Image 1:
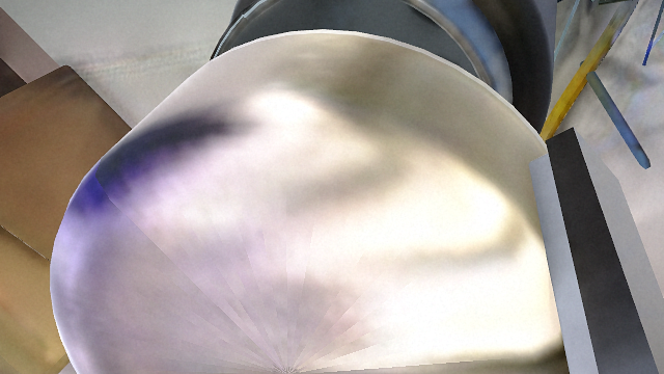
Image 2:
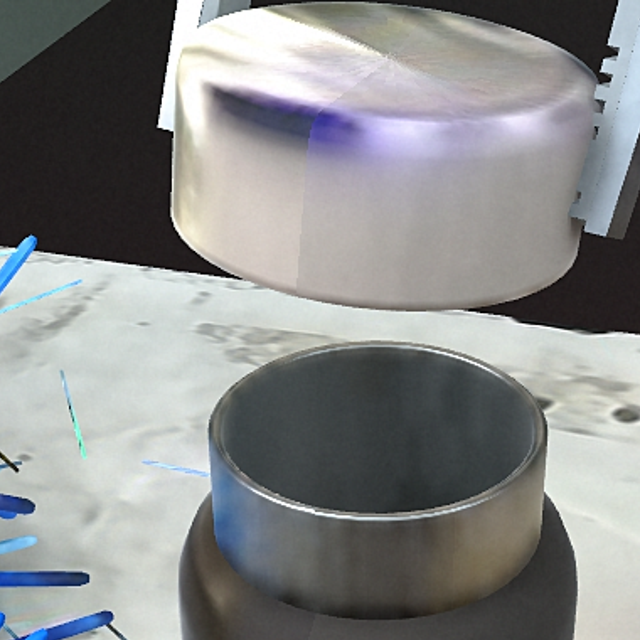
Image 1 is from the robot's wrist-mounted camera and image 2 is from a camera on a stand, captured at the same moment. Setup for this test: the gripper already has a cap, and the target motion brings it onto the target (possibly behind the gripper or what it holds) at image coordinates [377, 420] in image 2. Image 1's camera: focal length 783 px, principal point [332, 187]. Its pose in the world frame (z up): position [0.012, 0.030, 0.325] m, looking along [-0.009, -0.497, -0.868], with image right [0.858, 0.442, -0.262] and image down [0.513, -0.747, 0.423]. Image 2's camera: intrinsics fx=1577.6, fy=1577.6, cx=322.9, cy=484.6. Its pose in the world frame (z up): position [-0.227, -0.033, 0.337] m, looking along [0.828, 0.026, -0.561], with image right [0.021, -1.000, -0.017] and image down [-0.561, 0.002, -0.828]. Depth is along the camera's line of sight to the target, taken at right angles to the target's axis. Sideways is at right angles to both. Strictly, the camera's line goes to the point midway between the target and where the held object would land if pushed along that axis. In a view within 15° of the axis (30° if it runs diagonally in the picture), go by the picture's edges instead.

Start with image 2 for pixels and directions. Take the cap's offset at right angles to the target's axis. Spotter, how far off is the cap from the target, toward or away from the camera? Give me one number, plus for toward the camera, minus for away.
-10 mm
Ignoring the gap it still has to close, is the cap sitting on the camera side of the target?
No
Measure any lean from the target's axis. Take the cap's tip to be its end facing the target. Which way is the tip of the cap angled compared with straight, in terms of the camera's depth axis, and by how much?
Toward the camera, 2°
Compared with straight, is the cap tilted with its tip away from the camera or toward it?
It's tilted with its tip toward the camera.
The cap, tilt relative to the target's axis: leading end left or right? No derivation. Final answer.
Left
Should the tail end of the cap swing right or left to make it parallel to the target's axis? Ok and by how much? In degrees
6° left
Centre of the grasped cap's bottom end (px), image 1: [346, 246]
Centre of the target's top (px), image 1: [345, 134]
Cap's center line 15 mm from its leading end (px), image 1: [317, 309]
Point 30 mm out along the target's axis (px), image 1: [297, 204]
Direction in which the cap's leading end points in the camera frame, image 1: [0.28, -0.51, 0.82]
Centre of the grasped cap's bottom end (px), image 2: [375, 219]
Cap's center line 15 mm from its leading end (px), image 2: [384, 133]
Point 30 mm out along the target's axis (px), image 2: [377, 264]
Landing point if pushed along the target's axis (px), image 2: [374, 391]
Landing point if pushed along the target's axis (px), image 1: [390, 159]
